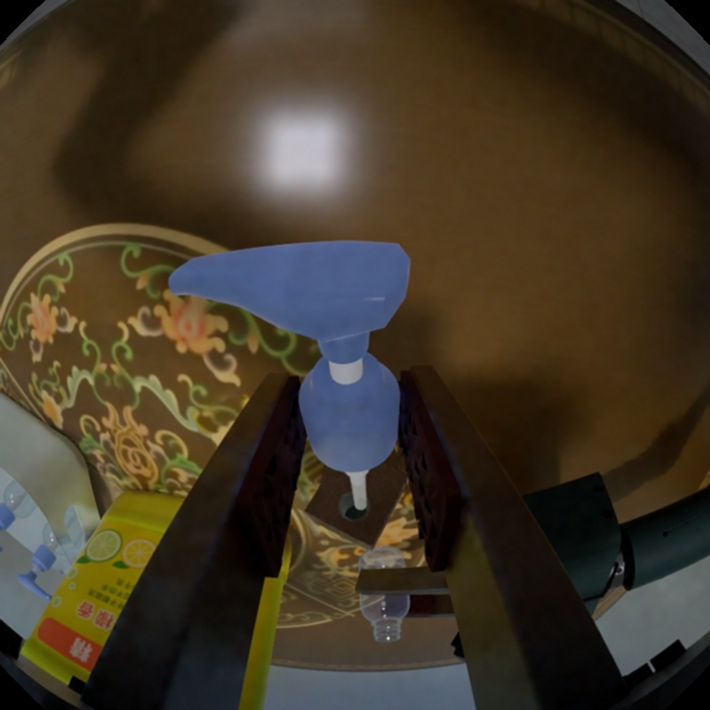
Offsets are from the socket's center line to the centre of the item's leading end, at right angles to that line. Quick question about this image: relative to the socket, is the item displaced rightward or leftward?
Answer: It's displaced rightward.
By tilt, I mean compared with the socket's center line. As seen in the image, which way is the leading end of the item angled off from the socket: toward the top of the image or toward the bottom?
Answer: bottom
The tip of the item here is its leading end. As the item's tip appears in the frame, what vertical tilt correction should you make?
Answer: Tip tilted up
